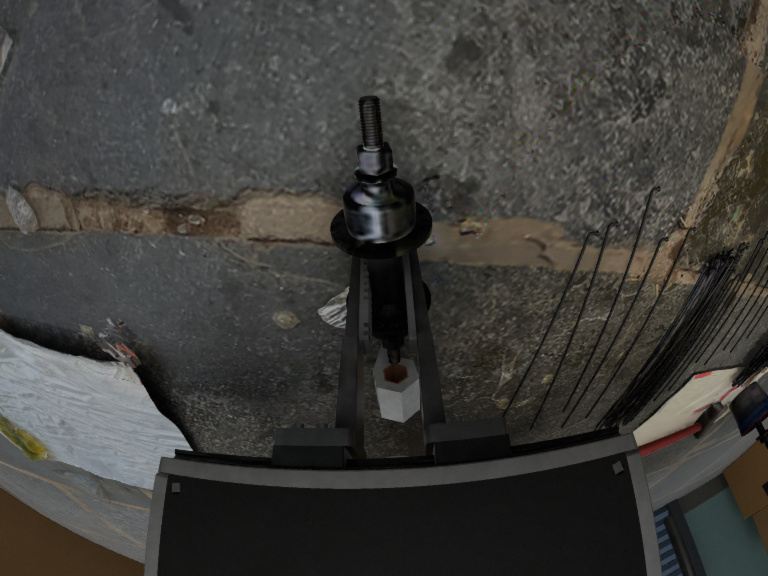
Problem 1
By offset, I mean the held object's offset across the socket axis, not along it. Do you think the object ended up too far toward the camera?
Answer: No
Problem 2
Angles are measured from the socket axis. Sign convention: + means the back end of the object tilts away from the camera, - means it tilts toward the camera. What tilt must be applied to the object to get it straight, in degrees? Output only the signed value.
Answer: +6
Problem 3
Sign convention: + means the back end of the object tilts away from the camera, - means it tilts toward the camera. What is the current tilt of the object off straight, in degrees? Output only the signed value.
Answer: -6
